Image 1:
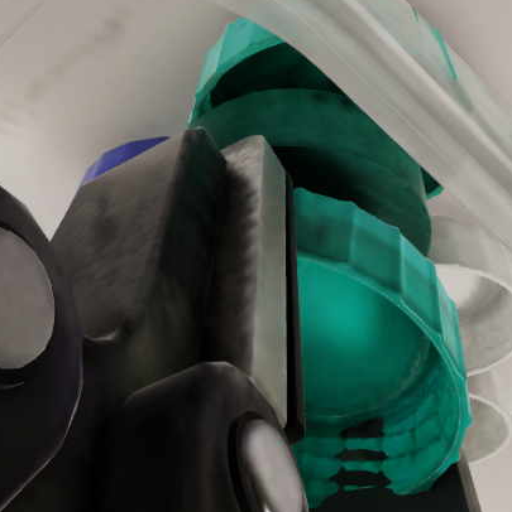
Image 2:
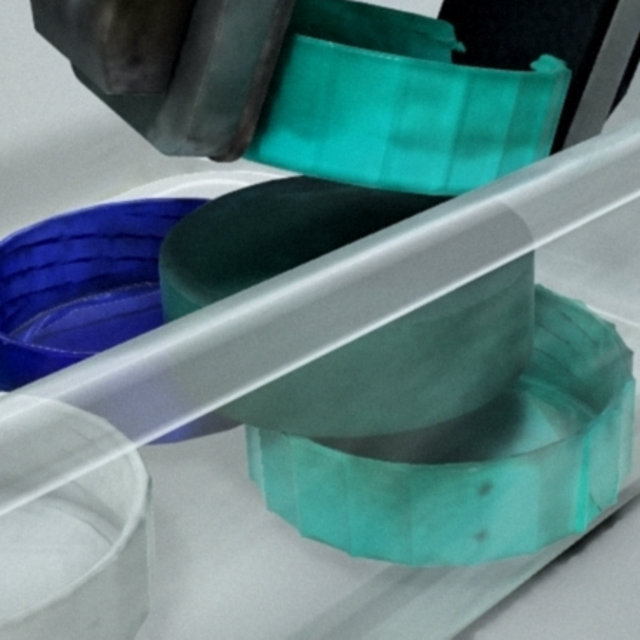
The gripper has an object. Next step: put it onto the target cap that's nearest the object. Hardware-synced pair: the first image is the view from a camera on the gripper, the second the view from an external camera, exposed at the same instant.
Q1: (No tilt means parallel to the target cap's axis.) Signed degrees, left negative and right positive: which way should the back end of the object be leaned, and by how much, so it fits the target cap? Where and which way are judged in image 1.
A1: +9°

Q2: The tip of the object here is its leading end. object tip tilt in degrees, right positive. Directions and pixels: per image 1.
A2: 9

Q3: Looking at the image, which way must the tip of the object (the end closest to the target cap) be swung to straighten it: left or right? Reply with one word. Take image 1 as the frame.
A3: left

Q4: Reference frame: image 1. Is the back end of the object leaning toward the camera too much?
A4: Yes

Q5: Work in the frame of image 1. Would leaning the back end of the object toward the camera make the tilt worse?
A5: Yes

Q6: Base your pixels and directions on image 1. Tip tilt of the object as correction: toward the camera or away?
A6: As correction, the tip should be tilted 14° toward the camera.
